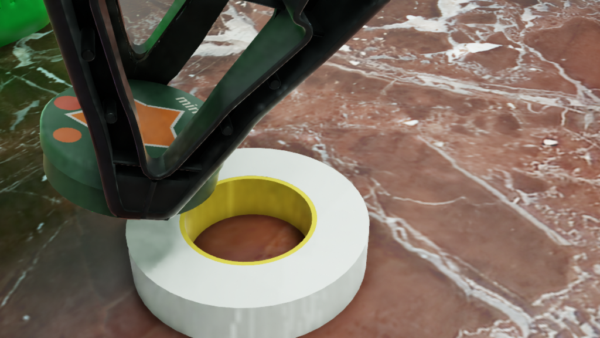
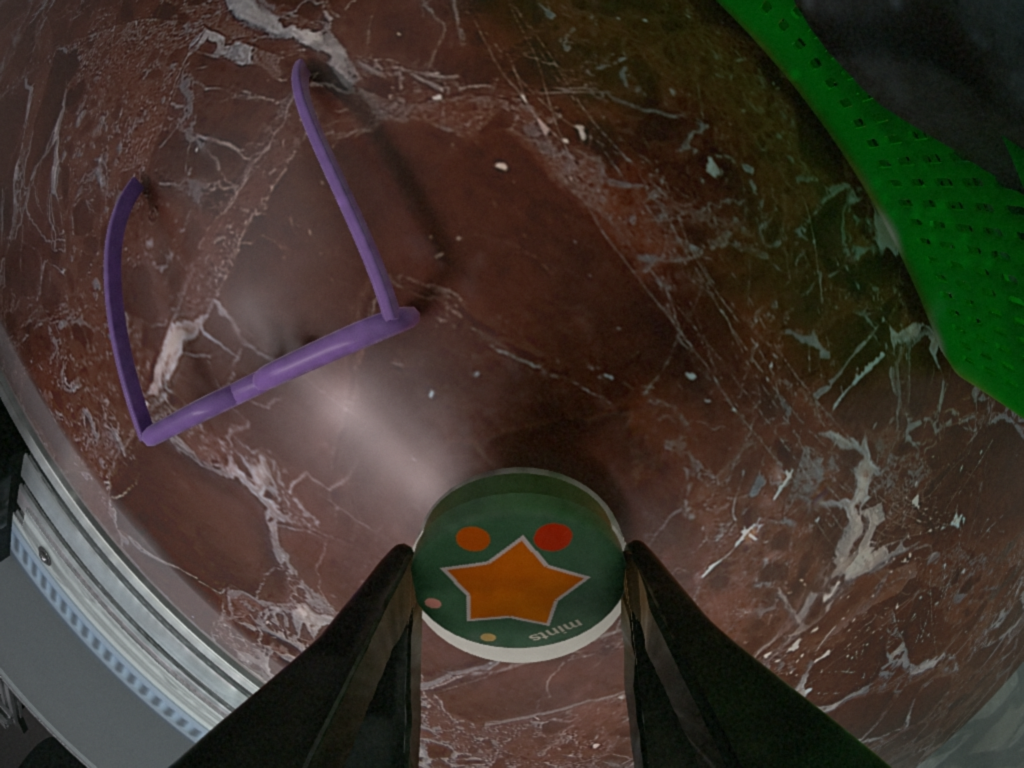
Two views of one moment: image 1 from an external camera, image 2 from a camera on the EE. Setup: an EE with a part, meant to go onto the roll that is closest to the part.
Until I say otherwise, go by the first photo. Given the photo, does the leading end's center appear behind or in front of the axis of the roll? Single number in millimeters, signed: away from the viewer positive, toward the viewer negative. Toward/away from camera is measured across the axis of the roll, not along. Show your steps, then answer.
The first photo: leading end at (133, 168), roll at (248, 217)
The second photo: leading end at (518, 546), roll at (519, 588)
Let g be the gap along the axis, d the offset away from the first photo's camera, and s the offset to the right in the first photo
s ≈ -30.9 mm
In the first photo it looks 14.5 mm out along the axis: 0.76 g + 0.65 d + 0.06 s = 14.5
In the second photo it looks -0.5 mm across the axis (right is positive): 1.0 d - 0.03 s = -0.5
Solving: g = 22.7 mm, d = -1.4 mm
Final answer: -1.4
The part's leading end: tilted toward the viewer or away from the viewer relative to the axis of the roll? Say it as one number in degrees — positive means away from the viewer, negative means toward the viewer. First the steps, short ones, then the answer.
Leading end at (133, 168)
10 mm back along its center line: (136, 137)
If it were straight, that would be at (128, 138)
The difference has a component of 0.4 px away from the viewer
At about 2.11 px/mm, that's 0.4 / 2.11 = 0.2 mm
Its tail end leans asin(0.2 / 10) = 1° that way, so its leading end points toward the viewer
Final answer: -1
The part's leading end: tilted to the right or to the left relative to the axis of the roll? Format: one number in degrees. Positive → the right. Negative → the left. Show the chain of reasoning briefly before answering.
Leading end at (133, 168)
10 mm back along its center line: (136, 137)
If it were straight, that would be at (128, 138)
The difference has a component of 8.3 px to the right
At about 3.89 px/mm, that's 8.3 / 3.89 = 2.1 mm
Its tail end leans asin(2.1 / 10) = 12° that way, so its leading end points to the left
Final answer: -12
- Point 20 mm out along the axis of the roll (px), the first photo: (246, 162)
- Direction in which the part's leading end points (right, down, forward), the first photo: [-0.22, 0.82, 0.53]
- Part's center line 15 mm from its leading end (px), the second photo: (518, 593)
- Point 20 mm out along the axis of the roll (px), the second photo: (519, 630)
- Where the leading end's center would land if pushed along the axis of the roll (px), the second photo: (518, 503)
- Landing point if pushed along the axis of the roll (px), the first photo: (143, 231)
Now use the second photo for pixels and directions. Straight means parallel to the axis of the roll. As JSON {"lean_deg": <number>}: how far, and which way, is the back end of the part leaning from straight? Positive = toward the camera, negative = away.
{"lean_deg": -12}
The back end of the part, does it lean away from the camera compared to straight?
Yes
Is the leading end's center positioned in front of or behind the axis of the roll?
In front
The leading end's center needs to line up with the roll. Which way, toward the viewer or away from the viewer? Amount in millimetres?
Away, 30.9 mm
